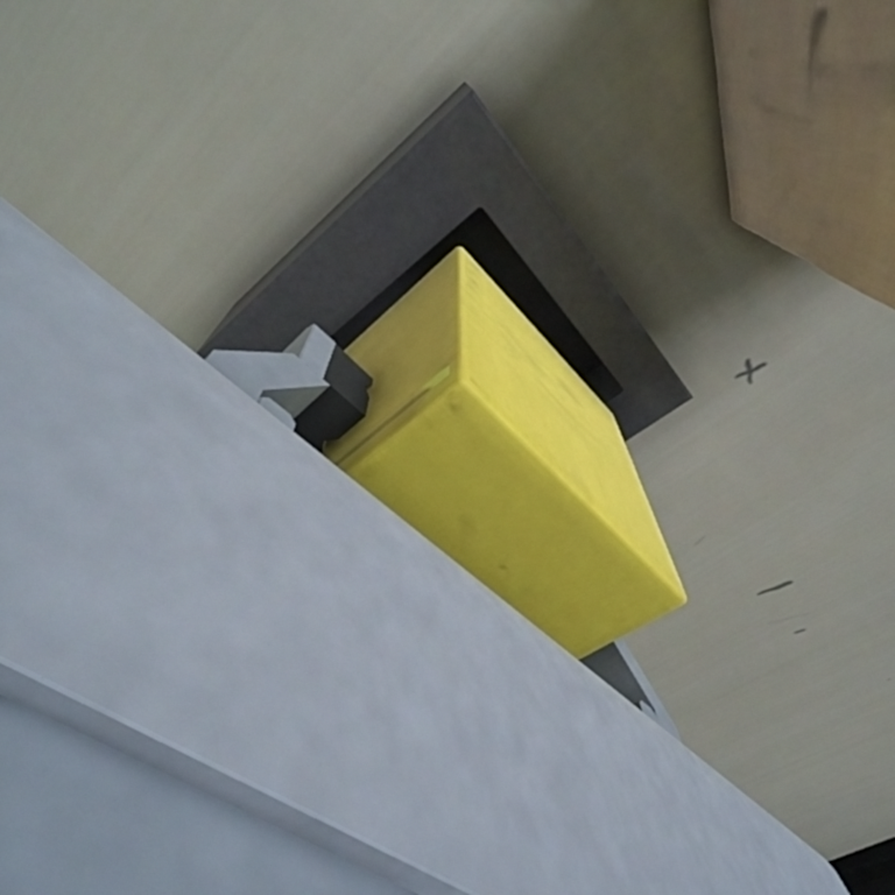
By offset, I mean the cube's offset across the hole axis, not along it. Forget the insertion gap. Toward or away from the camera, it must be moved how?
Toward the camera

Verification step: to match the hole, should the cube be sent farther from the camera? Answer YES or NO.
NO

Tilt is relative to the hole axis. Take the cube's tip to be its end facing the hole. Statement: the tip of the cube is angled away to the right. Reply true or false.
true

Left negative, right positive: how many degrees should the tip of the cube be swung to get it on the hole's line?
-2°

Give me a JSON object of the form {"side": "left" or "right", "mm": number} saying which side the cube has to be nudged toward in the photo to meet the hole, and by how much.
{"side": "right", "mm": 3.3}

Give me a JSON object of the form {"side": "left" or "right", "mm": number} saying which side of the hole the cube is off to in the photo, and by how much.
{"side": "left", "mm": 3.3}

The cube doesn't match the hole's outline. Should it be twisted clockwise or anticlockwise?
clockwise

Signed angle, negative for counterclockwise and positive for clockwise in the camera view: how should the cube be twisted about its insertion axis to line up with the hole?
3°
